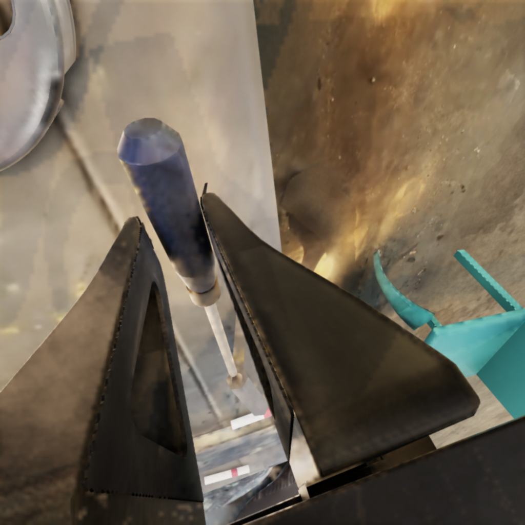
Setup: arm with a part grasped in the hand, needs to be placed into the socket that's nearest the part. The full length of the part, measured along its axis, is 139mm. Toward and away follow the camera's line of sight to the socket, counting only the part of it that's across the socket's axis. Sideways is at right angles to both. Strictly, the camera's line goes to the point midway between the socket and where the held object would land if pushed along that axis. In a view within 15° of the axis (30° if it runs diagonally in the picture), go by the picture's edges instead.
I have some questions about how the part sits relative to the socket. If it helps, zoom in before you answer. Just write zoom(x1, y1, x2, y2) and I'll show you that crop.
zoom(170, 320, 270, 420)
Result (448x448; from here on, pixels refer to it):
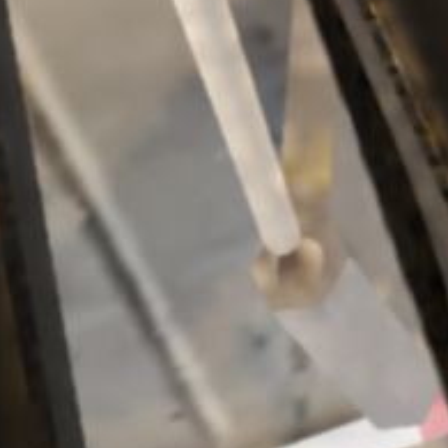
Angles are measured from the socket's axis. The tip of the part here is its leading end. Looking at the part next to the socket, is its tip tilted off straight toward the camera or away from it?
Its tip is tilted off away from the camera.
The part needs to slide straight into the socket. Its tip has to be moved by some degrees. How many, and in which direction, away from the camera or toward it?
12.1 degrees, toward the camera.
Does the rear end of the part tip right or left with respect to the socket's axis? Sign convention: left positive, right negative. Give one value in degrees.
-6.9
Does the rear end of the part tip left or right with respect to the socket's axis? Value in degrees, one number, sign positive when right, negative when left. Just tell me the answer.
6.9
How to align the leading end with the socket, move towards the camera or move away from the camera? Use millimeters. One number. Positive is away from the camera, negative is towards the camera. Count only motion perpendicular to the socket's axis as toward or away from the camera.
2.7
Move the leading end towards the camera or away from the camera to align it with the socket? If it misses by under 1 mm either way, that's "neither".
Away
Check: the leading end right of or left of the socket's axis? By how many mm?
Right, 0.3 mm
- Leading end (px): [282, 238]
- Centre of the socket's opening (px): [299, 263]
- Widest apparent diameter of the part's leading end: 38 px
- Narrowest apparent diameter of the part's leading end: 35 px
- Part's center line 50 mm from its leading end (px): [211, 44]
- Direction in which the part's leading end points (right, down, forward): [0.06, 0.62, 0.78]
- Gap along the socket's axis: 11.2 mm
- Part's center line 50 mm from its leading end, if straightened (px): [101, 16]
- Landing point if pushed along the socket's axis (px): [313, 276]
